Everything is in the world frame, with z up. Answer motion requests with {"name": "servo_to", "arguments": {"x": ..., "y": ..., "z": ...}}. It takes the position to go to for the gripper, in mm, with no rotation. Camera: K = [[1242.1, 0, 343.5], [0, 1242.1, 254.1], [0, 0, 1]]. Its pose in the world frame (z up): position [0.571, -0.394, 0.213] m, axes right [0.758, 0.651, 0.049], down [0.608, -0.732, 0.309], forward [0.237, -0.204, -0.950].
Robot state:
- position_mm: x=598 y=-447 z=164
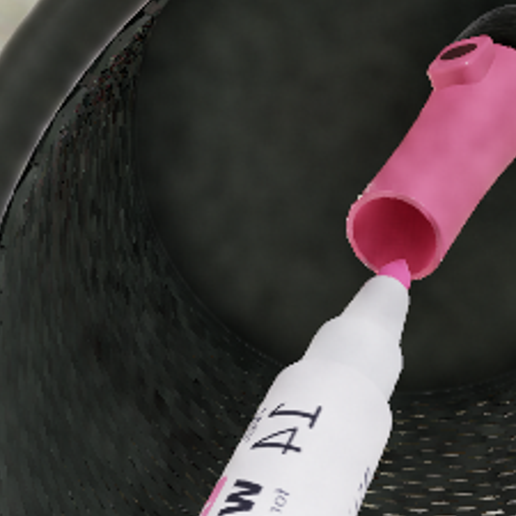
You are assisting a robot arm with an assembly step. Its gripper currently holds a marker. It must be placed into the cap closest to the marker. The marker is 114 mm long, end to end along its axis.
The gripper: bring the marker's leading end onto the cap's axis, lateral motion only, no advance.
{"name": "servo_to", "arguments": {"x": 596, "y": -447, "z": 163}}
